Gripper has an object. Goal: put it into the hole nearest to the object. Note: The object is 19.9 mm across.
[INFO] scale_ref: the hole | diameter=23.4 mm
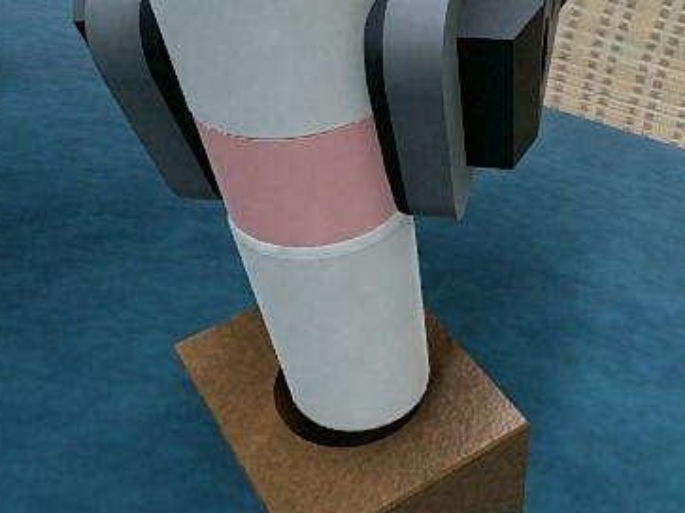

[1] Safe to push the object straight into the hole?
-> Not yet. Swing the object's back end 4° nearer to the camera, pivoting on its leading end. Shift the object 1.5 mm to the left and 2.9 mm further from the camera. Then slide it straight in.
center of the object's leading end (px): (361,380)
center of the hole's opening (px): (351,382)
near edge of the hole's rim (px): (368,444)
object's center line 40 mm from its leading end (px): (295,97)
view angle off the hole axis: 39°
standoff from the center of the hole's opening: 3.3 mm
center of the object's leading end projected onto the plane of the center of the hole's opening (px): (365,394)
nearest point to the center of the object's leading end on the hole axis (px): (347,368)
